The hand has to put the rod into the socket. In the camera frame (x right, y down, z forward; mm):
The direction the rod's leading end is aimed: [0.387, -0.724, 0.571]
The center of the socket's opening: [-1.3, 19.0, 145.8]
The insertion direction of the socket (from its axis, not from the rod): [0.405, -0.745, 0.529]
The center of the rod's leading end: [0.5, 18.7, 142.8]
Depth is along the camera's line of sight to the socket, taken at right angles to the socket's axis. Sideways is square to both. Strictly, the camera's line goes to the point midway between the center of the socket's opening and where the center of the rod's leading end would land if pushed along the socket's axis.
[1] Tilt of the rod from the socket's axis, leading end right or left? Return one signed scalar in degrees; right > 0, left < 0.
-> -1

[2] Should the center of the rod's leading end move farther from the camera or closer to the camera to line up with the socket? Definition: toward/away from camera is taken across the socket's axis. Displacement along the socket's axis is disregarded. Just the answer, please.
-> Farther

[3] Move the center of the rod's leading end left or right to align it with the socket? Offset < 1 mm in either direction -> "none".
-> Left

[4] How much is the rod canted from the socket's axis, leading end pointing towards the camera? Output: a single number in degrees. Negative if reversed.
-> -3
